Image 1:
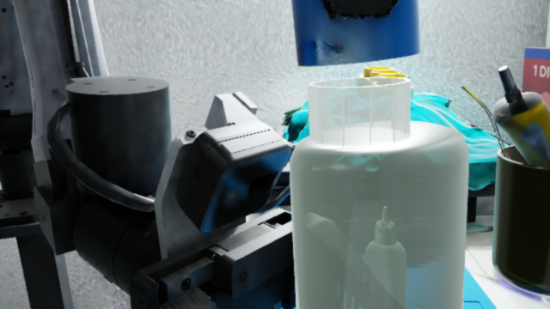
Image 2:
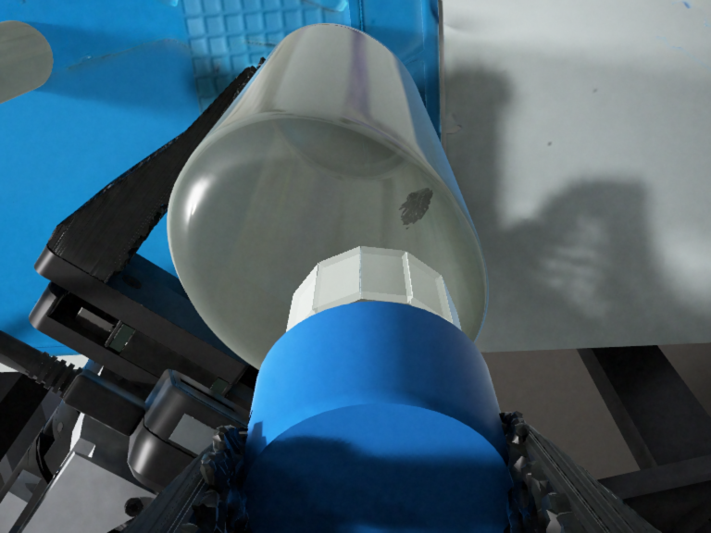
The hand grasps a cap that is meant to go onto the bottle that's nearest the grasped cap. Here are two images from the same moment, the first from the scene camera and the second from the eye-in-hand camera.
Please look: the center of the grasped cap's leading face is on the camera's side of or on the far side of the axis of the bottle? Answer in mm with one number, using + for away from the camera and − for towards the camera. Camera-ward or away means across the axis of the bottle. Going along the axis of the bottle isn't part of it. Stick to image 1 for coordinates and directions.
0.2
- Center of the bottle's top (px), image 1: [358, 81]
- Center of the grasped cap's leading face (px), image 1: [357, 58]
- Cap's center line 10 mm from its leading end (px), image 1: [355, 26]
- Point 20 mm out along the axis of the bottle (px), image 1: [357, 16]
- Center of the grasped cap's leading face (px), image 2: [373, 401]
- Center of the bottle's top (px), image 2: [374, 375]
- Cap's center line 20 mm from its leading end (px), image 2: [378, 499]
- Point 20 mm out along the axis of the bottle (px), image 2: [376, 455]
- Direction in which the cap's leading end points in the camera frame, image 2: [-0.01, -0.49, 0.87]
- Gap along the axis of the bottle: 7.3 mm
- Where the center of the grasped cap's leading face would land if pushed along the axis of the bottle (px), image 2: [372, 375]
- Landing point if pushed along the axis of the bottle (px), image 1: [358, 81]

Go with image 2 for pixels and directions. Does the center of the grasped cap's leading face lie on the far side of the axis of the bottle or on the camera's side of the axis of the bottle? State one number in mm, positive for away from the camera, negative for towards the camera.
0.1

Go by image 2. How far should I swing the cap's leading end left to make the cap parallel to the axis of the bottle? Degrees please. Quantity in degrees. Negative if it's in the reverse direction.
-1
